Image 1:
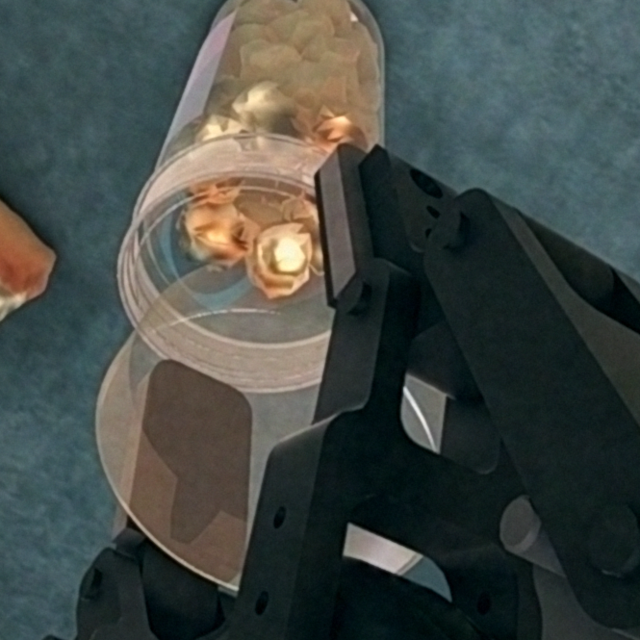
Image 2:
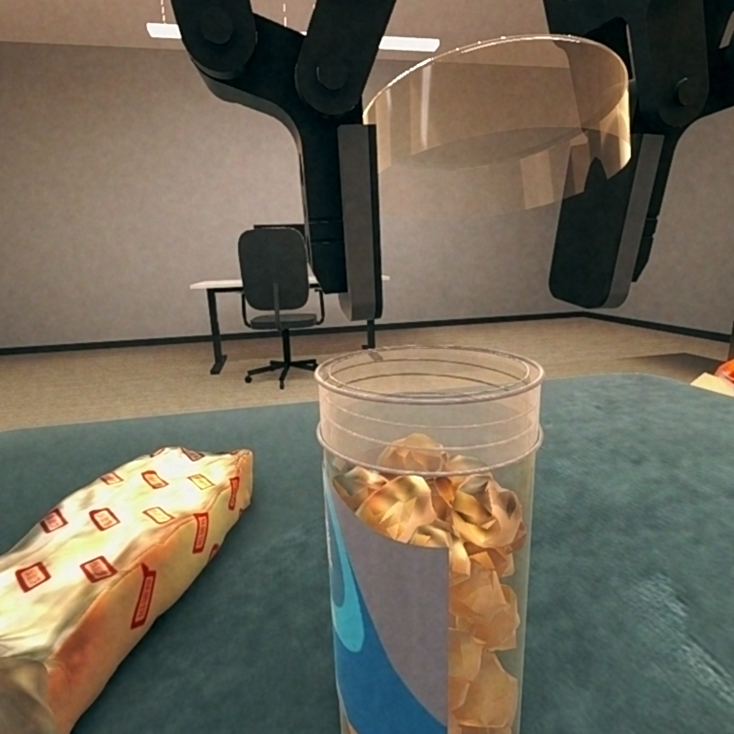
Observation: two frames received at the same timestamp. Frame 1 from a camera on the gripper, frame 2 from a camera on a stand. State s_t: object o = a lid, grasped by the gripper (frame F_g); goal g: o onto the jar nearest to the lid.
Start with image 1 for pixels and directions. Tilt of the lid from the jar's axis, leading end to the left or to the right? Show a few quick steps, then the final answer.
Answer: Leading end at (288, 404)
10 mm back along its center line: (273, 444)
If it were straight, that would be at (282, 450)
The difference has a component of 10.6 px to the left
At about 6.56 px/mm, that's 10.6 / 6.56 = 1.6 mm
Its back end leans asin(1.6 / 10) = 9° that way, so its leading end points to the right
So: right
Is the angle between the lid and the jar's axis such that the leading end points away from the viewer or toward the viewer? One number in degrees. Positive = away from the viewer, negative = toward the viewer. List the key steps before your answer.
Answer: If it were straight, the lid would be seen about 44° from end-on
It's seen about 39° from end-on
Its back end leans 44 - 39 = 5° toward the viewer, so its leading end points away from the viewer
So: +5
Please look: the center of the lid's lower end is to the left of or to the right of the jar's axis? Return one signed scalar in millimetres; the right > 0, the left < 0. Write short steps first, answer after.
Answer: Leading end at (288, 404), jar at (251, 290)
Gap along the axis ≈ 40.7 mm
Pushed straight on, it lands at (305, 257)
Its miss has a component of 47.8 px to the right
Scale that way ≈ 5.06 px/mm
Offset = 47.8 / 5.06 = 9.4 mm
So: +9.4
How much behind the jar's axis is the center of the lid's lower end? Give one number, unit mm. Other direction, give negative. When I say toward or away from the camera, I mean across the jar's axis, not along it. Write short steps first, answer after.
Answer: Image 1: leading end at (288, 404), jar at (251, 290)
Image 2: leading end at (487, 186), jar at (425, 365)
Let g be the gap along the axis, d the offset away from image 1's camera, and s the offset to the right in image 1
s ≈ 9.5 mm
In image 1 it looks 16.9 mm out along the axis: 0.61 g + 0.79 d - 0.03 s = 16.9
In image 2 it looks 39.7 mm out along the axis: 0.97 g - 0.17 d - 0.17 s = 39.7
Solving: g = 40.9 mm, d = -9.8 mm
So: -9.8
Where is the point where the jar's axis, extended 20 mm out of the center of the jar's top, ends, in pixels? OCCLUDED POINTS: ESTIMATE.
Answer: (239, 356)
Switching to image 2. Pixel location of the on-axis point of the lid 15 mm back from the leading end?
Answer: (483, 116)
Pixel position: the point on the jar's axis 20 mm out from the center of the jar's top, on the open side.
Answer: (425, 283)
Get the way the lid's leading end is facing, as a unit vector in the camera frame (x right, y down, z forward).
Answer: [0.07, 1.00, 0.06]
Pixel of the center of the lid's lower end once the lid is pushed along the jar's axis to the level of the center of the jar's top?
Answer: (482, 365)
